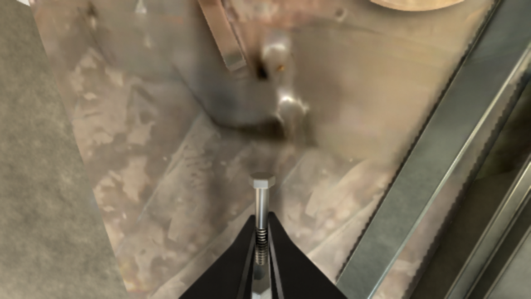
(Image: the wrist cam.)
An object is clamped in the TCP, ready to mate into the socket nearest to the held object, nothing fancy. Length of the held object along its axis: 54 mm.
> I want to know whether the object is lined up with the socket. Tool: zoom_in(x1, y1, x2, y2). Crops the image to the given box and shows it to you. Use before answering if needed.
zoom_in(220, 199, 320, 299)
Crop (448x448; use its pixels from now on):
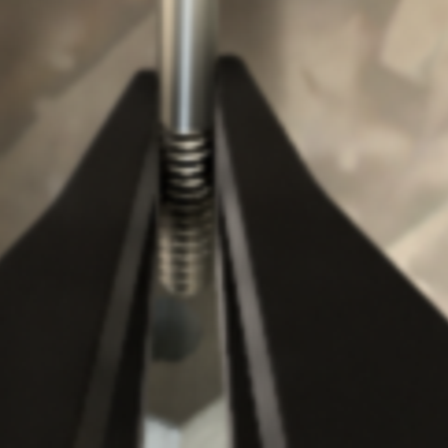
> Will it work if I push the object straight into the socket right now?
No. Tilt the object's tail end 5.2° to the right, pivoting on its leading end. Move the object 2.4 mm to the left. Then slide it straight in.
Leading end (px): (187, 275)
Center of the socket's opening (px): (164, 328)
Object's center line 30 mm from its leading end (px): (187, 72)
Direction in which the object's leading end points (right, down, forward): [0.00, 0.98, 0.19]
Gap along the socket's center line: 8.3 mm
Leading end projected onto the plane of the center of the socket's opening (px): (181, 328)
